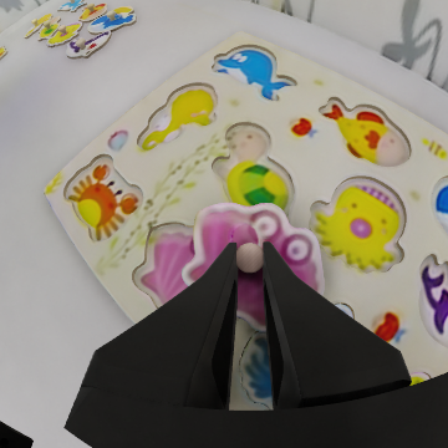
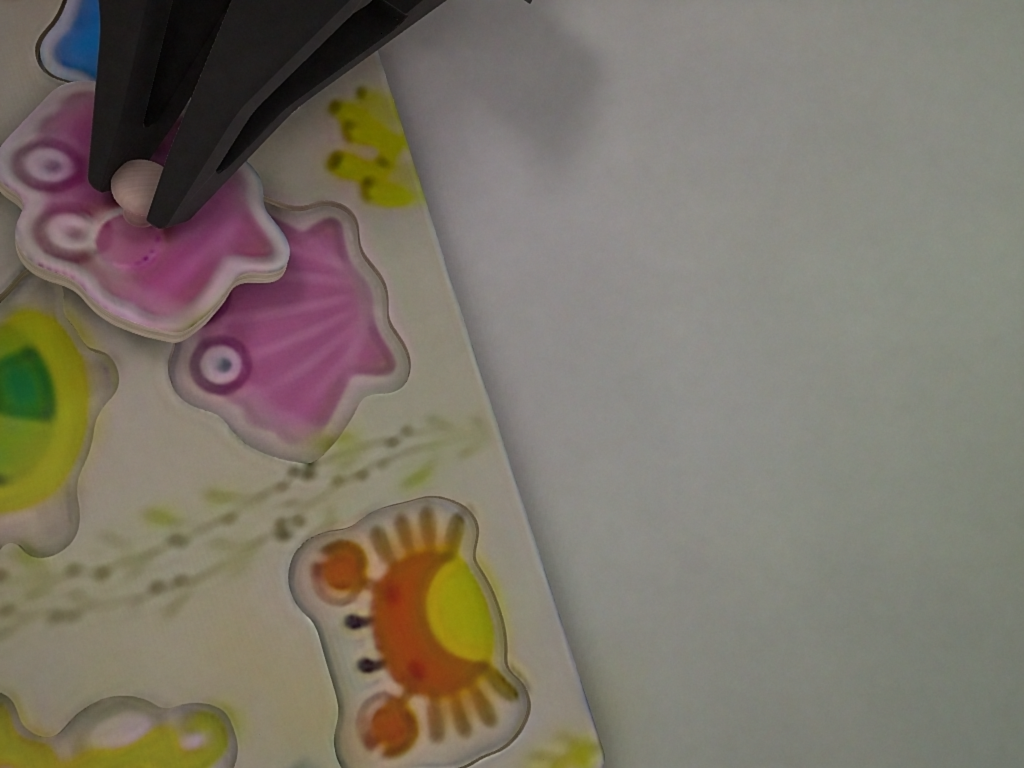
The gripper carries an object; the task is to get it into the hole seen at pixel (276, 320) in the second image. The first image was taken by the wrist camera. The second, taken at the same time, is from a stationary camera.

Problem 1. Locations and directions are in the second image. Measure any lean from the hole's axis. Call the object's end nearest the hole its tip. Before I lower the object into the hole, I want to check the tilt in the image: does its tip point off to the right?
No
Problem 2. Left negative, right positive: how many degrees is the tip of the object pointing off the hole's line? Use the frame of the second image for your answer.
-11.1°
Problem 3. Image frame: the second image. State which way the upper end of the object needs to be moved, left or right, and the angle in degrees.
Left, 11.1 degrees
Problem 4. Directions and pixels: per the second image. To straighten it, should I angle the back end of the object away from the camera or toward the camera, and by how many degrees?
Toward the camera, 16.7 degrees
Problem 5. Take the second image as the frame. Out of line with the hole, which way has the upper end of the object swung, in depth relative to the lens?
Away from the lens
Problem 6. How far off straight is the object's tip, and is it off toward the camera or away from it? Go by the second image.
16.7°, toward the camera
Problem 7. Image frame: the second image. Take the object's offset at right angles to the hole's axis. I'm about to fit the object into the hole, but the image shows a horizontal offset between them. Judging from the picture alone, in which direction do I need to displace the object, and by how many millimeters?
Right, 25.3 mm.
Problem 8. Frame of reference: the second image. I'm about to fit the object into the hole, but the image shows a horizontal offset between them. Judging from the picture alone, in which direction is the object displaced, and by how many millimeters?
Left, 25.3 mm.
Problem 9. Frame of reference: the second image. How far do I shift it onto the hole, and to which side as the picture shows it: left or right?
25.3 mm to the right
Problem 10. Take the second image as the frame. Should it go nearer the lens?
Yes
